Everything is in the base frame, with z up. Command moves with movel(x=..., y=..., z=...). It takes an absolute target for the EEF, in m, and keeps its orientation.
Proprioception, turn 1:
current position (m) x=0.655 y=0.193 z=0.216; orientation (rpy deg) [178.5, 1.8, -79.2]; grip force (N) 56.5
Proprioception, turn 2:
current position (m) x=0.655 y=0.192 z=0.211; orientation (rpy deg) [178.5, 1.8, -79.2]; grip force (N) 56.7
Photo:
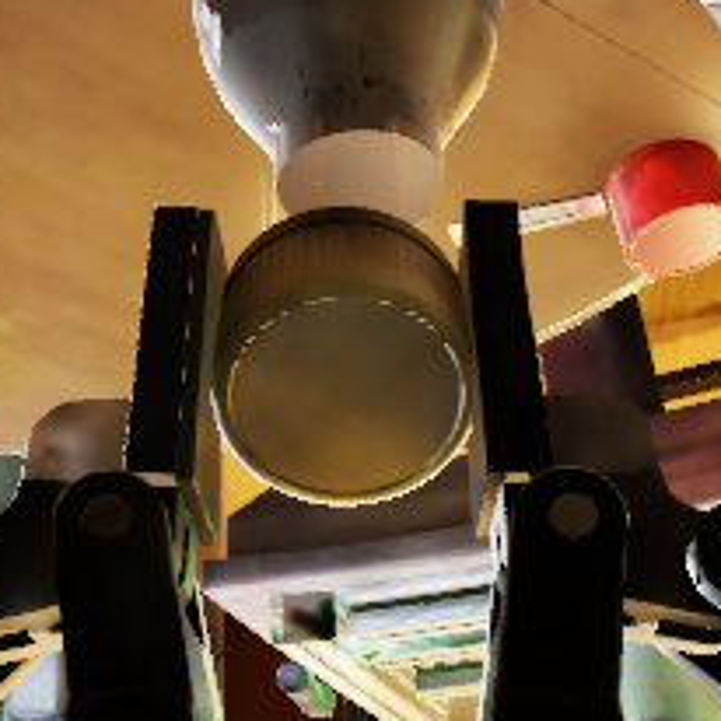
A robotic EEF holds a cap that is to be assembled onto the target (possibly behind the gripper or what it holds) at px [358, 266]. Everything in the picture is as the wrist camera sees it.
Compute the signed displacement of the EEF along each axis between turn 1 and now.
x=0.000 y=-0.001 z=-0.005
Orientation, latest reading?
[178.5, 1.8, -79.2]
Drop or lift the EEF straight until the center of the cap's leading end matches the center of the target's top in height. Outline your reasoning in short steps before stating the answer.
Now at x=0.655 y=0.192 z=0.211
Move by x=0.000 y=0.000 z=-0.009
x: 0.655 + 0.000 = 0.655
y: 0.192 + 0.000 = 0.192
z: 0.211 - 0.009 = 0.202
=> movel(x=0.655, y=0.192, z=0.202)
